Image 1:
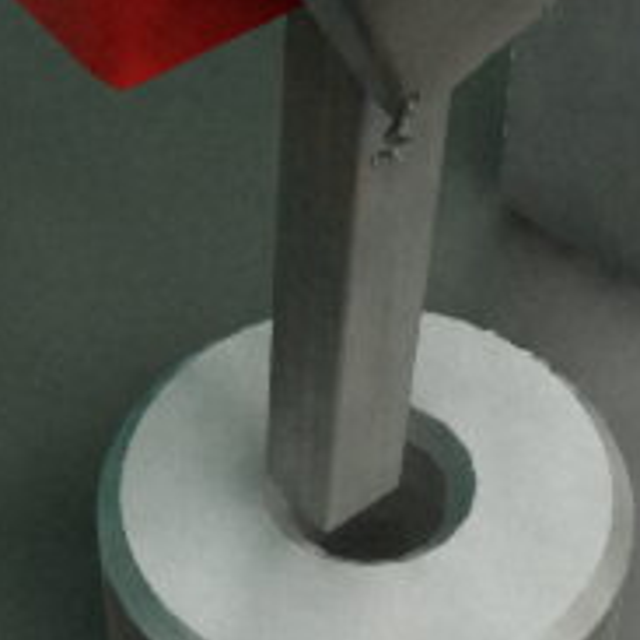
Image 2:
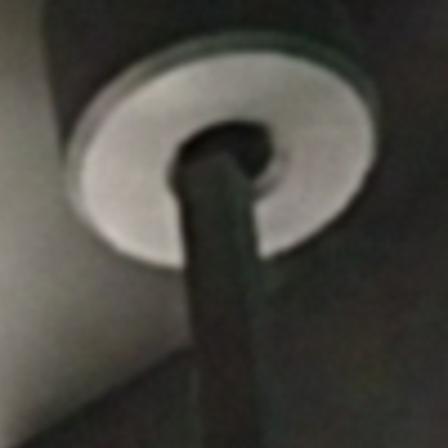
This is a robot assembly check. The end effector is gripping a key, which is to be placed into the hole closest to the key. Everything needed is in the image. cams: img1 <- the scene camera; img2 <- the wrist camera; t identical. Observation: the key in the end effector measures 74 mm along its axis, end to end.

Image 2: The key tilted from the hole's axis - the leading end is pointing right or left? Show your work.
Leading end at (212, 174)
30 mm back along its center line: (233, 355)
If it were straight, that would be at (259, 349)
The difference has a component of 26.7 px left
At about 8.27 px/mm, that's 26.7 / 8.27 = 3.2 mm
Its back end leans asin(3.2 / 30) = 6° that way, so its leading end points right
=> Right
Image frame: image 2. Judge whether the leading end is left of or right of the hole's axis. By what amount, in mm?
Left, 2.3 mm
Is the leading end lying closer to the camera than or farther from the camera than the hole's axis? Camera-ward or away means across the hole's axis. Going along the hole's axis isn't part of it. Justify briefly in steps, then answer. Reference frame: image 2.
Image 2: leading end at (212, 174), hole at (228, 167)
Image 1: leading end at (332, 478), hole at (368, 479)
Let g be the gap along the axis, d the offset away from image 2's camera, and s the offset to the right in image 2
s ≈ -2.3 mm
In image 2 it looks 0.3 mm out along the axis: 0.73 g + 0.69 d + 0.01 s = 0.3
In image 1 it looks -2.9 mm across the axis (right is positive): 0.92 d - 0.4 s = -2.9
Solving: g = 4.4 mm, d = -4.2 mm
=> Closer
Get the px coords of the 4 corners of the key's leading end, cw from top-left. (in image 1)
(260, 470), (339, 420), (403, 486), (324, 539)
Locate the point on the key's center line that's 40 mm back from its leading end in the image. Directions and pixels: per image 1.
(364, 113)
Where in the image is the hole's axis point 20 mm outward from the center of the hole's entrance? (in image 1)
(375, 303)
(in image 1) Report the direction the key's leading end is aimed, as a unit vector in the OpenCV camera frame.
[-0.11, 0.66, 0.74]
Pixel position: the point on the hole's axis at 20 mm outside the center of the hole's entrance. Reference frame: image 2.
(258, 276)
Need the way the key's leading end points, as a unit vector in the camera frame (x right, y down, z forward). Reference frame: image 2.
[-0.08, -0.80, 0.60]
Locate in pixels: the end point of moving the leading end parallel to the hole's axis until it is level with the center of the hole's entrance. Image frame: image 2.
(205, 151)
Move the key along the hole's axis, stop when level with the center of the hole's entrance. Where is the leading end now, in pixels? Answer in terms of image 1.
(331, 514)
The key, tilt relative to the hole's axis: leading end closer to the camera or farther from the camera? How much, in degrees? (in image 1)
Farther, 6 degrees
